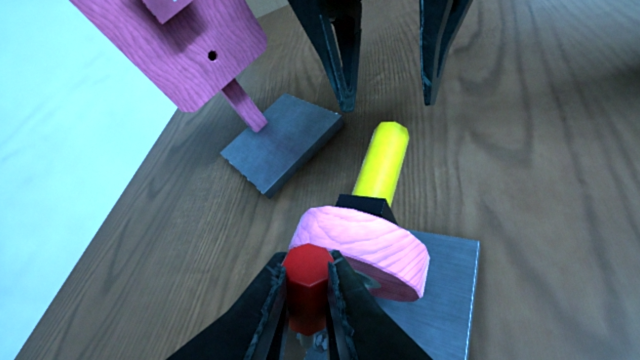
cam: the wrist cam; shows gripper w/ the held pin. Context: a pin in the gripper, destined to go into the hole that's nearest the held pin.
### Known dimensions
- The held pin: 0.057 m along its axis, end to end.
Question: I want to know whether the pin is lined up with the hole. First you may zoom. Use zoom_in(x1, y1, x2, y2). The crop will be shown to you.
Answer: zoom_in(240, 250, 350, 360)
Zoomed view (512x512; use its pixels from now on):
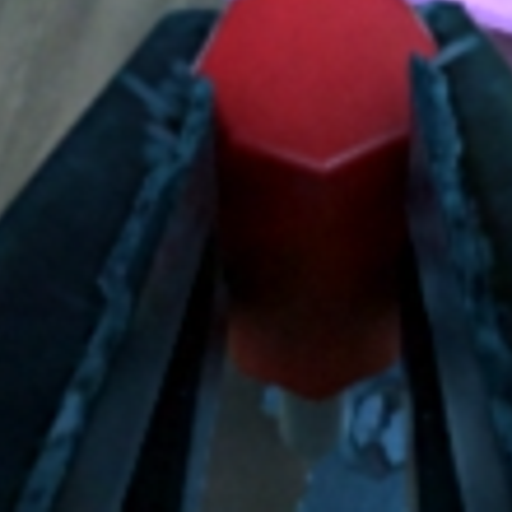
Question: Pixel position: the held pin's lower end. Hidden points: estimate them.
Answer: [311, 452]
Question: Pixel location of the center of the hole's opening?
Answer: [378, 424]
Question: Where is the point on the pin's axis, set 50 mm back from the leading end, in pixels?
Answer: [319, 122]
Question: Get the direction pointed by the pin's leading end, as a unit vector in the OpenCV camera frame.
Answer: [-0.04, 0.79, 0.61]
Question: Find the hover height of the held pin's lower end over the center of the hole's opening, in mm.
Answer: 14 mm
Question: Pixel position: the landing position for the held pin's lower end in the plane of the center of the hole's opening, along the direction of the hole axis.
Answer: [375, 475]
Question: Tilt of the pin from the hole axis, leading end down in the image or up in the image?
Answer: Down
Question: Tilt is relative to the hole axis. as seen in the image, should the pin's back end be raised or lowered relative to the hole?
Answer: it should be lowered.
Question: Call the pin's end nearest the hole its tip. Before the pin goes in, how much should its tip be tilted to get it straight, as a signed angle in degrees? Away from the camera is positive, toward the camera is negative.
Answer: -20°
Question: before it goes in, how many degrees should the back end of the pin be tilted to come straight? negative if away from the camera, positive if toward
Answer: -20°
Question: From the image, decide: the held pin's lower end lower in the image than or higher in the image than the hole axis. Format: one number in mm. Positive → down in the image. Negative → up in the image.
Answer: 4
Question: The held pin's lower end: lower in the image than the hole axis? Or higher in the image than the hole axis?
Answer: Lower
